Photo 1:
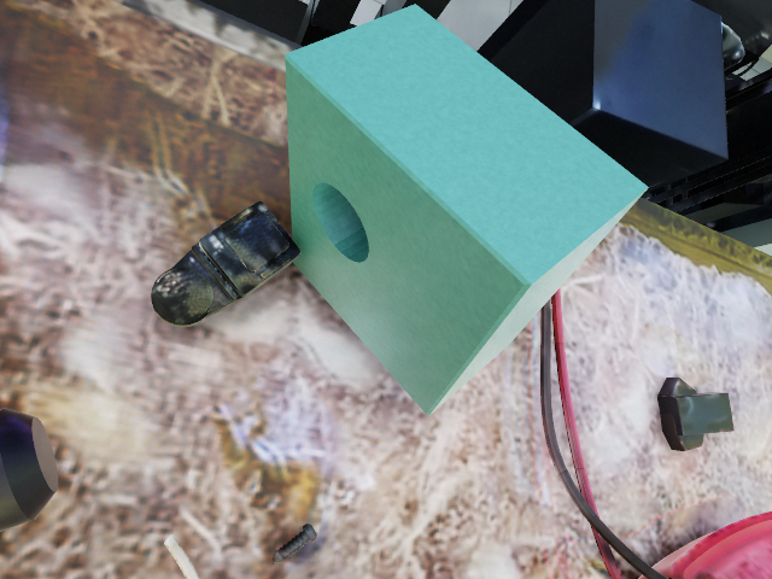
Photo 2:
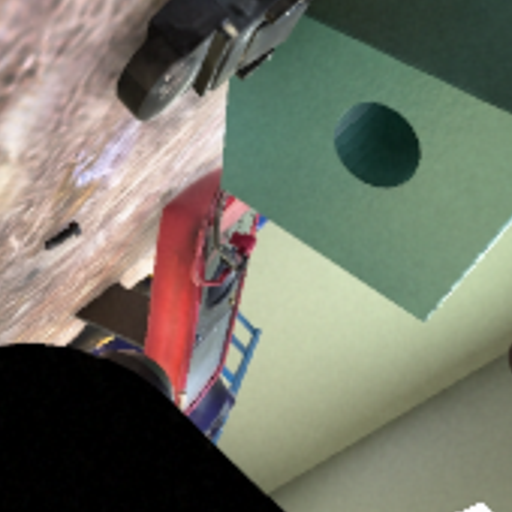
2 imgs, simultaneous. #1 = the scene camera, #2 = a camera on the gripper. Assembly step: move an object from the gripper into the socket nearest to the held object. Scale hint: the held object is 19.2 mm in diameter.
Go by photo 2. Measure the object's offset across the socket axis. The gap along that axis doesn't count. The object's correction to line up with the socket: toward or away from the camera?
Toward
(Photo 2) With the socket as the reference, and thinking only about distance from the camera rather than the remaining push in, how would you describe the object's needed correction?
Closer to the camera
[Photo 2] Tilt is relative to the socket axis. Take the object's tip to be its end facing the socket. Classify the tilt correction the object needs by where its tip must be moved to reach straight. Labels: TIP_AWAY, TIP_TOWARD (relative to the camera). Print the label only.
TIP_TOWARD
